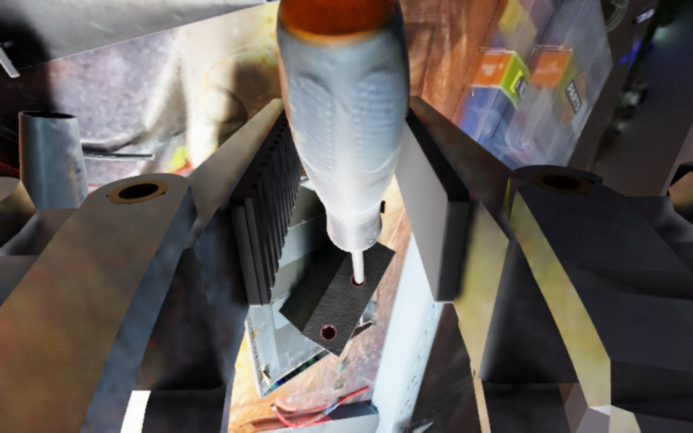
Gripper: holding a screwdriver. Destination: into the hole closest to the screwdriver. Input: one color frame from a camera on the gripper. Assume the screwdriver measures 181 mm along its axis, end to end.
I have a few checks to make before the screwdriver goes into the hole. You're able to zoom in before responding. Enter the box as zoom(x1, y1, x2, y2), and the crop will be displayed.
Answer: zoom(310, 230, 410, 330)
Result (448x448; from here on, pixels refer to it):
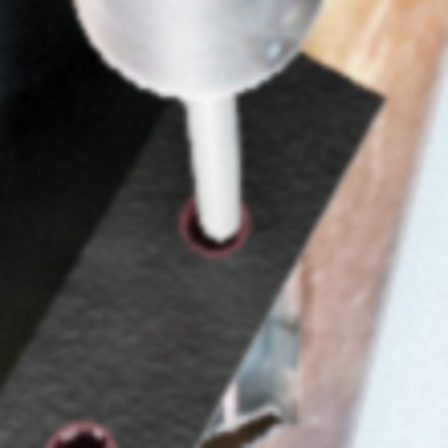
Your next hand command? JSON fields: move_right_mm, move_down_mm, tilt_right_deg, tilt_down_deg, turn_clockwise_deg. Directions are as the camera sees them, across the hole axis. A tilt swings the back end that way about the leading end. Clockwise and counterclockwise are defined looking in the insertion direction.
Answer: {"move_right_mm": -0.8, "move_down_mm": -2.1, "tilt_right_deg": 3, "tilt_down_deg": 8, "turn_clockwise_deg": 0}
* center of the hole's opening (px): [214, 222]
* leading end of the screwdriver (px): [221, 234]
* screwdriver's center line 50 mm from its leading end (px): [216, 104]
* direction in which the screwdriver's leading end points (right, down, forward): [0.04, 0.45, 0.89]
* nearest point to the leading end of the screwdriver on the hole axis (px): [215, 219]
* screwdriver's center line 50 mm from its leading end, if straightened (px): [244, 162]
